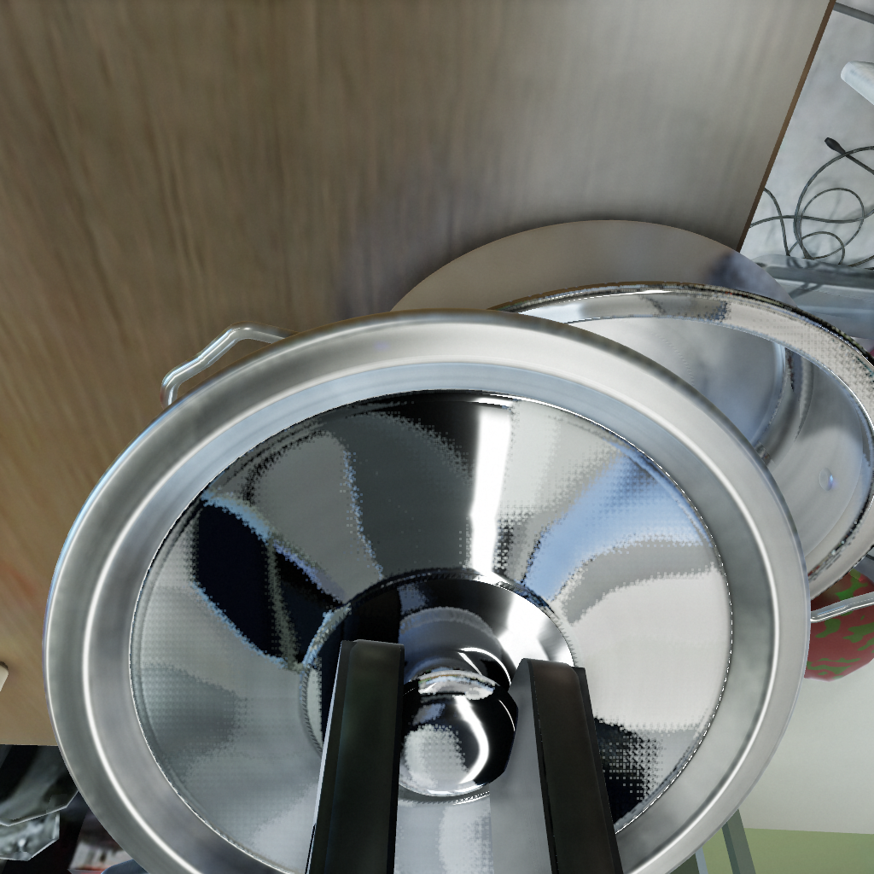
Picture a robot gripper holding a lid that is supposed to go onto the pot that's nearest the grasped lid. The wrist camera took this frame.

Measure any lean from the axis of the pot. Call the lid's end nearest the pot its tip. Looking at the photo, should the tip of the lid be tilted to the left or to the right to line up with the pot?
To the right.

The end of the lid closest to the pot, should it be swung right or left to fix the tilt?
It should be swung right.

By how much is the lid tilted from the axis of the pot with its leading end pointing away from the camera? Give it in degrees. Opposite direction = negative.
+25

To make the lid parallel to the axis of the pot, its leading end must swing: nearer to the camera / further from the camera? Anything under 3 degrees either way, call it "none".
Nearer

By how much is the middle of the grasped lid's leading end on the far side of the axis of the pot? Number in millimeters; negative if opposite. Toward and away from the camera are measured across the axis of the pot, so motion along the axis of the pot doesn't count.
-11.7

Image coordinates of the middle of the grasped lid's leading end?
(440, 675)

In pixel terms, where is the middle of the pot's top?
(591, 535)

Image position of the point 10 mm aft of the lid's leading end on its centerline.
(447, 729)

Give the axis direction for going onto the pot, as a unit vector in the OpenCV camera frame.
[0.02, -0.71, 0.70]

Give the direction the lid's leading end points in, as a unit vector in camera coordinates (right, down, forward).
[-0.08, -0.33, 0.94]

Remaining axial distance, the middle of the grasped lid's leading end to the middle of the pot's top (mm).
29.8 mm

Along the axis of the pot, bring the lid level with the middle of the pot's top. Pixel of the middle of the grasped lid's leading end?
(442, 503)

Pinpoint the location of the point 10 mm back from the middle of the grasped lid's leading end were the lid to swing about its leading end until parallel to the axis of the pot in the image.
(439, 752)
